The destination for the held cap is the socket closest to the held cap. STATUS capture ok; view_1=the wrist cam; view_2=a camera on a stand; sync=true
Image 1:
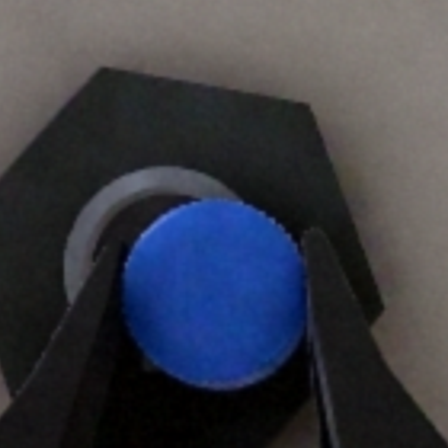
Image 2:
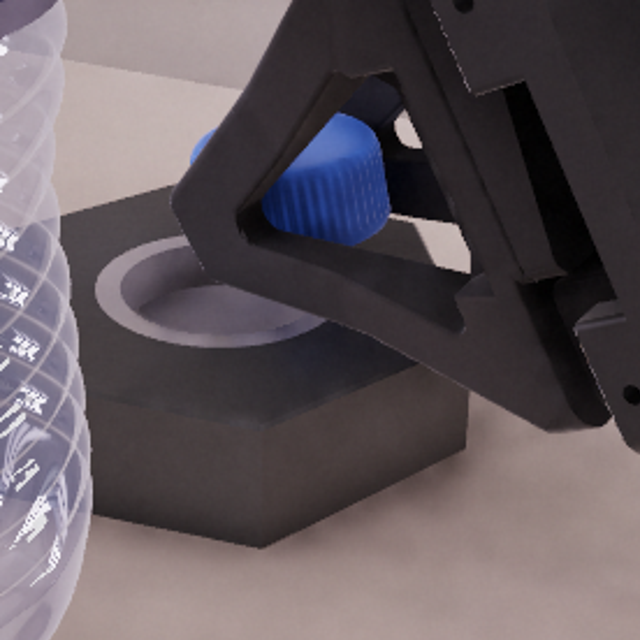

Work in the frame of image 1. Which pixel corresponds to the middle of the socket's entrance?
(164, 268)

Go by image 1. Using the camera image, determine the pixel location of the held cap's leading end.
(220, 300)

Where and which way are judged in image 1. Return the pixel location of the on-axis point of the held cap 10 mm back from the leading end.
(214, 291)

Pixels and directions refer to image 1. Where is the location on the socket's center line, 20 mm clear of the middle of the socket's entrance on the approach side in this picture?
(151, 260)

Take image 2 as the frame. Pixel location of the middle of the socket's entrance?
(222, 287)

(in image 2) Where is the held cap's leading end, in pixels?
(296, 218)

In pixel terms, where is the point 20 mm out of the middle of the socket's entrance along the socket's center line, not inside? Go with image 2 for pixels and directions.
(219, 171)

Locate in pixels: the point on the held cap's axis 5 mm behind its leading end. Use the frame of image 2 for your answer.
(291, 189)

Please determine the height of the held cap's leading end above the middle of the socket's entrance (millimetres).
10.5 mm

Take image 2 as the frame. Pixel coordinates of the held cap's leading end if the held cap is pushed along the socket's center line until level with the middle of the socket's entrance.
(296, 276)

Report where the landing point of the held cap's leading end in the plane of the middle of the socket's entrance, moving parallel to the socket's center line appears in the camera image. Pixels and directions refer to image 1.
(222, 302)

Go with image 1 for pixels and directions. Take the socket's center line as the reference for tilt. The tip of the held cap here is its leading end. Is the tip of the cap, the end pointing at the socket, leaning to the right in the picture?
Yes

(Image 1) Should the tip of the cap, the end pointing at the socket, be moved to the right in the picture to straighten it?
No

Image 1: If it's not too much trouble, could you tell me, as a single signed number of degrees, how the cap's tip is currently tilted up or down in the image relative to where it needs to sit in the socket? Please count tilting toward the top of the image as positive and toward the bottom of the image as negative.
-7°

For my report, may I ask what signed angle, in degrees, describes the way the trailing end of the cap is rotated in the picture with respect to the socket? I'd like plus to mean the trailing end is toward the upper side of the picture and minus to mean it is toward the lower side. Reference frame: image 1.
+7°

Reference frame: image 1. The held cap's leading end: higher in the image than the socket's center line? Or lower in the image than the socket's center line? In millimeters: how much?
lower, 5.9 mm

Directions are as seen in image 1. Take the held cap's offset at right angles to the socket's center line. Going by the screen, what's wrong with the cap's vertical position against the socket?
It's low
